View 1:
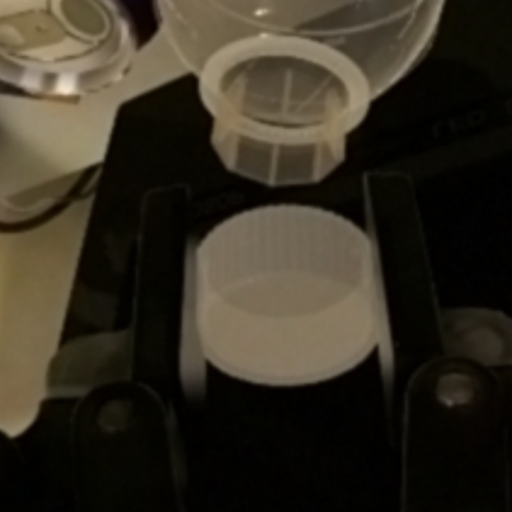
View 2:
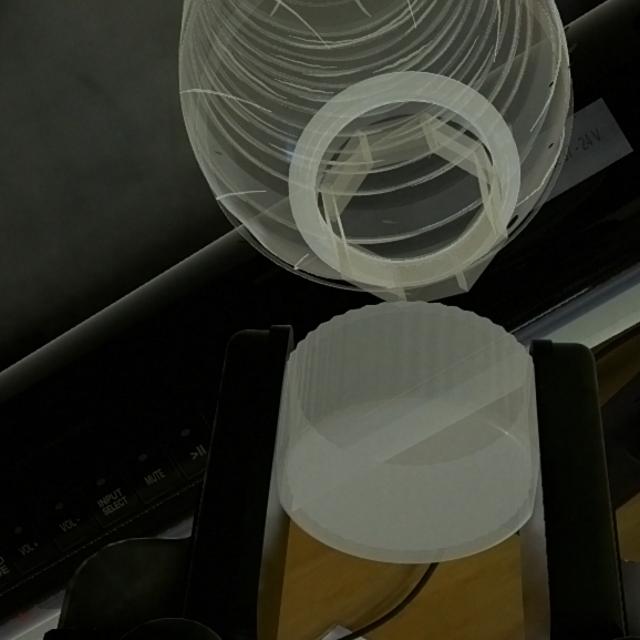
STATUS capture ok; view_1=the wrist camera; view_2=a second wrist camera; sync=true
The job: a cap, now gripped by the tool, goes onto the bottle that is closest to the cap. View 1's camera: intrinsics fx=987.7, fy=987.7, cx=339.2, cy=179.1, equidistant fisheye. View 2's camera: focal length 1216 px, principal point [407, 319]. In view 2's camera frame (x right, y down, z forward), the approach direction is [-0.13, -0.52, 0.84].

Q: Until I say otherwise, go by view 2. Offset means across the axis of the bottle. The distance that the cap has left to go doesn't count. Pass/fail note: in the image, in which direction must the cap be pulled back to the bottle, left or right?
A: Right

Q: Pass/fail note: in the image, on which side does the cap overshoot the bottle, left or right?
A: Left

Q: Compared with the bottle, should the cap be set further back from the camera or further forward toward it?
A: Further forward

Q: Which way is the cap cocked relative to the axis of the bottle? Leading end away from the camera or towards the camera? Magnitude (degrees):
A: 11° towards

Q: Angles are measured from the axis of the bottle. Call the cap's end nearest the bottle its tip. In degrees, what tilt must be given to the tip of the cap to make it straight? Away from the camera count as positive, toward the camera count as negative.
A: +11°
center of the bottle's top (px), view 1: [277, 151]
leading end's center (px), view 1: [284, 268]
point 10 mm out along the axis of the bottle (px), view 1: [272, 198]
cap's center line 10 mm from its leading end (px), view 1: [287, 317]
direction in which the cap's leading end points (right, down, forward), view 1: [-0.07, -0.69, 0.72]
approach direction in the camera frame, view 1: [0.07, -0.84, 0.54]
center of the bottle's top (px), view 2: [417, 228]
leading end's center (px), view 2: [410, 393]
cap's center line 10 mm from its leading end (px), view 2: [409, 463]
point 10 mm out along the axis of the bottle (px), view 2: [428, 266]
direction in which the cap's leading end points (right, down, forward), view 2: [0.02, -0.70, 0.71]
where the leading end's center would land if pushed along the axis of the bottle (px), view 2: [383, 275]
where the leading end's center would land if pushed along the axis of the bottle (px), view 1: [299, 130]
